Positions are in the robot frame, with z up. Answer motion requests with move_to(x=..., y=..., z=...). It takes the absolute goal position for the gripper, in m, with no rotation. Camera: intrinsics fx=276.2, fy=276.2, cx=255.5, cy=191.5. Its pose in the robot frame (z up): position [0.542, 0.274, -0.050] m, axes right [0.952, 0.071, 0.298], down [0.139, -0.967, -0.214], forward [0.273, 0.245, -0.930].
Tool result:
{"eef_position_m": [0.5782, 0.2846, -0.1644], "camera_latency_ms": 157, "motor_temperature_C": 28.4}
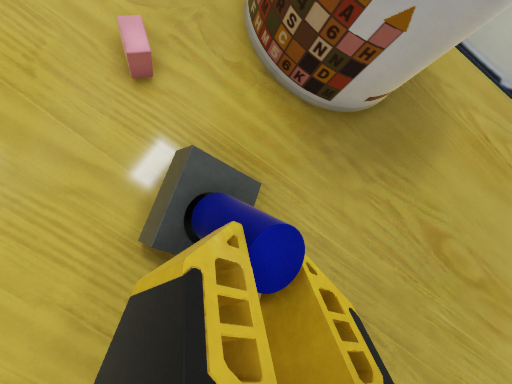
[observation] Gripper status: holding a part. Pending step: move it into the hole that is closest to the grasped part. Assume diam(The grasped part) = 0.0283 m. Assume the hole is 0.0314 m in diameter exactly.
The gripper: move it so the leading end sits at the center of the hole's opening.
move_to(x=0.5760, y=0.2833, z=-0.1691)

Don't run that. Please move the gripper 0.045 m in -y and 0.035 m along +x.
move_to(x=0.6132, y=0.2396, z=-0.1644)
